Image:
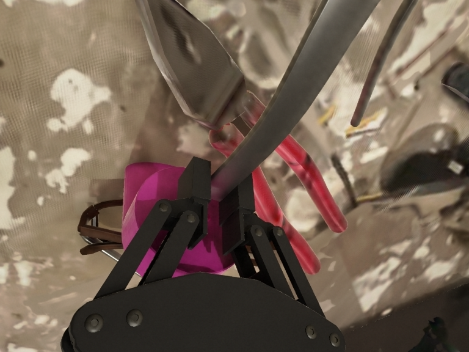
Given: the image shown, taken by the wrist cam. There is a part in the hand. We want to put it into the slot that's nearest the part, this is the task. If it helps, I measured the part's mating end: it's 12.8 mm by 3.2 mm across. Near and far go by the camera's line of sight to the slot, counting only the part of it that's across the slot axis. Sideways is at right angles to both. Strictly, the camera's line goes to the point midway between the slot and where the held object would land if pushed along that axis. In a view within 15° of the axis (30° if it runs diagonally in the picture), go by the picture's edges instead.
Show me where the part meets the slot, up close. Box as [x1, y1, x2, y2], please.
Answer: [170, 120, 290, 240]
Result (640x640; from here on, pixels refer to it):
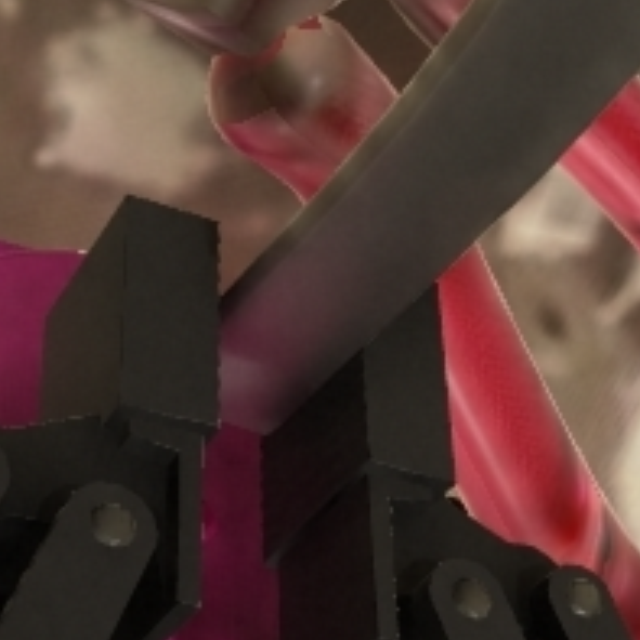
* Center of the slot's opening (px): (141, 506)
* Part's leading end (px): (213, 405)
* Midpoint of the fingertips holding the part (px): (238, 282)
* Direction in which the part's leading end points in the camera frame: [-0.42, 0.50, 0.76]
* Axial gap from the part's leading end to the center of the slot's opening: 0.0124 m
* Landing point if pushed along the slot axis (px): (153, 480)

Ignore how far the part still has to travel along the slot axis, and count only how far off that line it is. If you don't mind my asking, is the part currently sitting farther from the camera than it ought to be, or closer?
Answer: farther

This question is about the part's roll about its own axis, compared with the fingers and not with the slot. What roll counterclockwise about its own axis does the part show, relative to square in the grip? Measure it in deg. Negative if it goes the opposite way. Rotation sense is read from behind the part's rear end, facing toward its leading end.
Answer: -4

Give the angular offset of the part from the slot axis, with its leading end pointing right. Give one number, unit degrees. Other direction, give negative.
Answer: 0

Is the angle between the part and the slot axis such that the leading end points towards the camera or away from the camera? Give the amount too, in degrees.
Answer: Away, 7 degrees

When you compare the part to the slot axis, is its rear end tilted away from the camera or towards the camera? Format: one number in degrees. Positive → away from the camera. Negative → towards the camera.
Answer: -7
